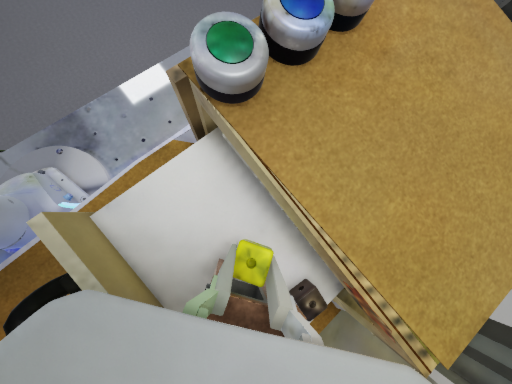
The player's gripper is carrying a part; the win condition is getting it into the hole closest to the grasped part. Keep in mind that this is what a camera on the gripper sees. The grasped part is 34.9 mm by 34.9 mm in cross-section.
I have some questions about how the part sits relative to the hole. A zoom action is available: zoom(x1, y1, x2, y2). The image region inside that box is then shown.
zoom(190, 230, 290, 330)
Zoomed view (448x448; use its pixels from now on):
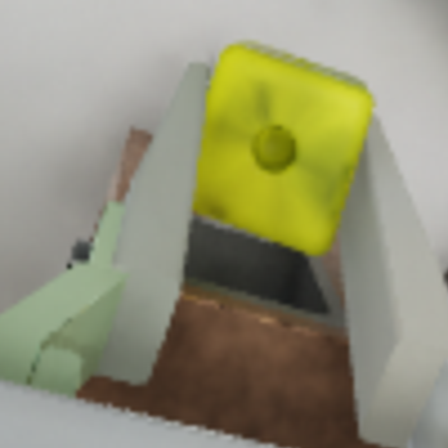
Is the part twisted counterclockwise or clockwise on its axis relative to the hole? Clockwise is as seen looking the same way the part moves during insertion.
Clockwise
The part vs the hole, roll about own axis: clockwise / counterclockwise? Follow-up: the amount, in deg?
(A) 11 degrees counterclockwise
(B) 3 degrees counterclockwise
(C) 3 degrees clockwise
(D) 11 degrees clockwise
D
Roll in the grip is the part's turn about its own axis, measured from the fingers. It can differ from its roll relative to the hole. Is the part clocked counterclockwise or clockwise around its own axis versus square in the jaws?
Clockwise
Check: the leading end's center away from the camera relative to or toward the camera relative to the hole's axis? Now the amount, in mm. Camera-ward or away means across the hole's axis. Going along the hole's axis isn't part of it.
Can't tell exactly from this view: probably between 10.0 mm toward and 3.0 mm away. I'd look again from closer, or from another side.
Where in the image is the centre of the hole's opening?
[240, 259]
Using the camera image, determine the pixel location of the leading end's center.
[252, 214]
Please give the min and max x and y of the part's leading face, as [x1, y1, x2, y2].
[169, 174, 324, 264]
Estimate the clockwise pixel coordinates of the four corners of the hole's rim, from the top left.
[161, 210], [304, 252], [333, 319], [160, 268]
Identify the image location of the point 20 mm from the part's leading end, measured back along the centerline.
[281, 126]
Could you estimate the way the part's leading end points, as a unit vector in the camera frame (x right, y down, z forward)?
[-0.32, 0.93, -0.18]
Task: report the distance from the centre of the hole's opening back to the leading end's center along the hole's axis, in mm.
9.7 mm
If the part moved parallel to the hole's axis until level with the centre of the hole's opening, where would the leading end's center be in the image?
[238, 259]
